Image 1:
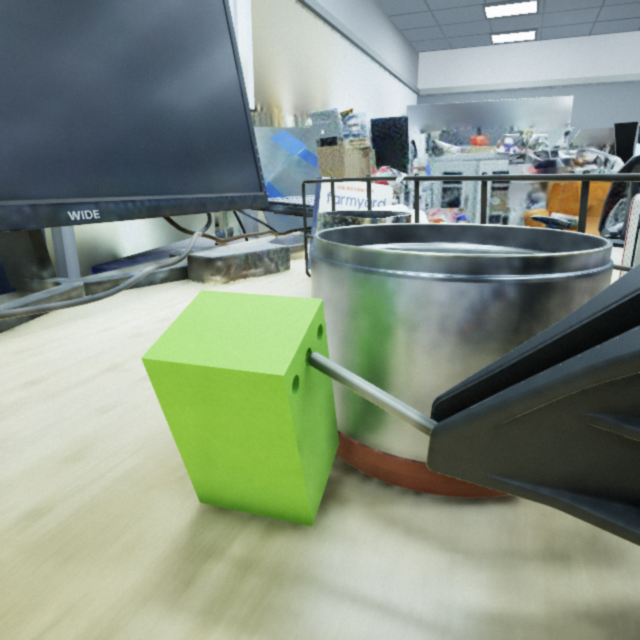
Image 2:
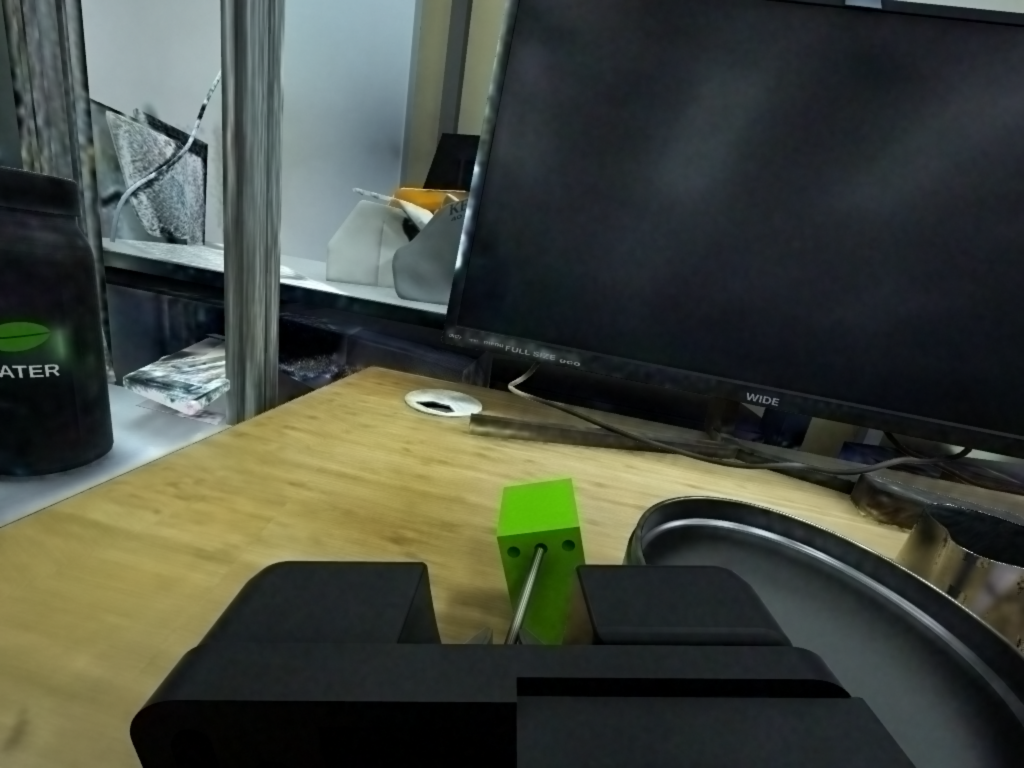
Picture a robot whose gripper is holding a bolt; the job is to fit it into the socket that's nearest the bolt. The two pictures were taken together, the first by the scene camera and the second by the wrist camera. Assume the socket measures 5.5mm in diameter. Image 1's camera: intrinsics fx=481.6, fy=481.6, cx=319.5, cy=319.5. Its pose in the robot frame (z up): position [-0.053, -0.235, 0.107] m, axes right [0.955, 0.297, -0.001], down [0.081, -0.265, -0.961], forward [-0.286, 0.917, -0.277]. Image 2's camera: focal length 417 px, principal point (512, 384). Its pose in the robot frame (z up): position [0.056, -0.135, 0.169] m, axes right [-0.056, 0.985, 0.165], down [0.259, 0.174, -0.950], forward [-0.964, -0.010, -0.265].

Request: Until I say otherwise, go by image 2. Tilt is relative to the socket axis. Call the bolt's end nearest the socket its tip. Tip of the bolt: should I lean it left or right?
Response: Left.

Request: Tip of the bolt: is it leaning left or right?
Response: Right.

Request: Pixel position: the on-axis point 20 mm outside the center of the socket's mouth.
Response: (541, 583)

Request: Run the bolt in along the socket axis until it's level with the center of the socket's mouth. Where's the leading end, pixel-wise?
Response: (540, 548)

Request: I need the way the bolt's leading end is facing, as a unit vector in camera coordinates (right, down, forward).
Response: [0.32, -0.51, 0.80]

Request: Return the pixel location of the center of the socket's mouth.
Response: (540, 548)

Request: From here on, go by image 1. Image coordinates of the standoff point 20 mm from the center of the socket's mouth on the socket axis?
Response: (378, 364)

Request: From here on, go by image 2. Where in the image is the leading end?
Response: (540, 549)

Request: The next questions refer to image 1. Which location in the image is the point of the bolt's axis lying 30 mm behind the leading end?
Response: (404, 412)

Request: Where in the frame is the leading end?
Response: (310, 357)

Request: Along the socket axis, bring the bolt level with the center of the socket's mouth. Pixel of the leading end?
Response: (308, 356)

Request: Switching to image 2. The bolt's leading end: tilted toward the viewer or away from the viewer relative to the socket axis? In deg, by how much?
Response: Toward, 17 degrees

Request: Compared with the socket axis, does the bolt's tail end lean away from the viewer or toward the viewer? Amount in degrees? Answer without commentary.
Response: Away, 17 degrees

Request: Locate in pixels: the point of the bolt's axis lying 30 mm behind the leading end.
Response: (518, 618)

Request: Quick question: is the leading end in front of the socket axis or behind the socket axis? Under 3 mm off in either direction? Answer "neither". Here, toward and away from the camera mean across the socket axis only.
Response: neither

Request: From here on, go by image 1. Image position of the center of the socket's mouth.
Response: (308, 357)

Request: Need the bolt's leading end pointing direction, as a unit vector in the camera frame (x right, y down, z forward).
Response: [-0.82, -0.45, 0.37]
